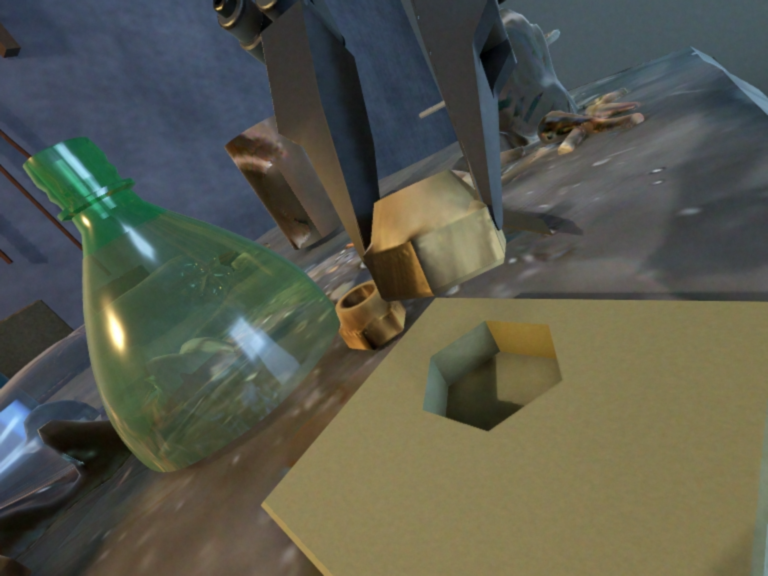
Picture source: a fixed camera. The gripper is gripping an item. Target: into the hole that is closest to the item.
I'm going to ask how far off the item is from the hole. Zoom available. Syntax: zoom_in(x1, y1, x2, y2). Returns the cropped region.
zoom_in(320, 170, 690, 540)
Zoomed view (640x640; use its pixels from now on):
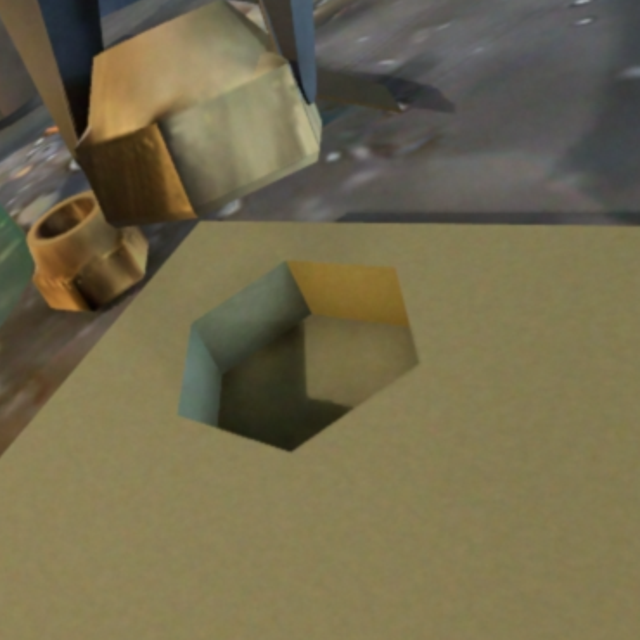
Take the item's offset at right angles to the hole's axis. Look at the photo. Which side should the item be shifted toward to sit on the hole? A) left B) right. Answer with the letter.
A
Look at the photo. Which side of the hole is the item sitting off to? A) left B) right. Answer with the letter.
B
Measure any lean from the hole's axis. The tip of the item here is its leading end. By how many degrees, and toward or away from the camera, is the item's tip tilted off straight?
13.6 degrees, toward the camera.
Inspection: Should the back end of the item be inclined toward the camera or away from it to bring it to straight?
The back end should be inclined 13.6° toward the camera.
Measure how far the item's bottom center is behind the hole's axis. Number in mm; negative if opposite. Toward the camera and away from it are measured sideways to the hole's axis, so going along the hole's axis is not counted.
+1.9
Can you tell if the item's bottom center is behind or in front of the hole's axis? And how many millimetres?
Behind, 1.9 mm
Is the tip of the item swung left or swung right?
It's swung left.
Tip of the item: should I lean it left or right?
Right.
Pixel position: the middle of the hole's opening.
(287, 340)
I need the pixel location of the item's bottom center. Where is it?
(219, 179)
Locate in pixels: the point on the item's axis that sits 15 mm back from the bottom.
(169, 57)
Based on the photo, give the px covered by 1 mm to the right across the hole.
8.0
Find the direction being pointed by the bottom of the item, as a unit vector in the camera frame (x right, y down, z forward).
[0.40, 0.90, 0.18]
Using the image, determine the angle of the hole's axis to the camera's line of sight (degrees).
49.7 degrees
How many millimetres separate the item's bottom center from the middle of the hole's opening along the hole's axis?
23.6 mm
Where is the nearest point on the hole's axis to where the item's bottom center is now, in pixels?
(210, 192)
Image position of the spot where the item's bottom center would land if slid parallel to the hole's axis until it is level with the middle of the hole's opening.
(294, 326)
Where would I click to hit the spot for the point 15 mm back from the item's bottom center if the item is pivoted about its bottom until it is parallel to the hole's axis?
(161, 65)
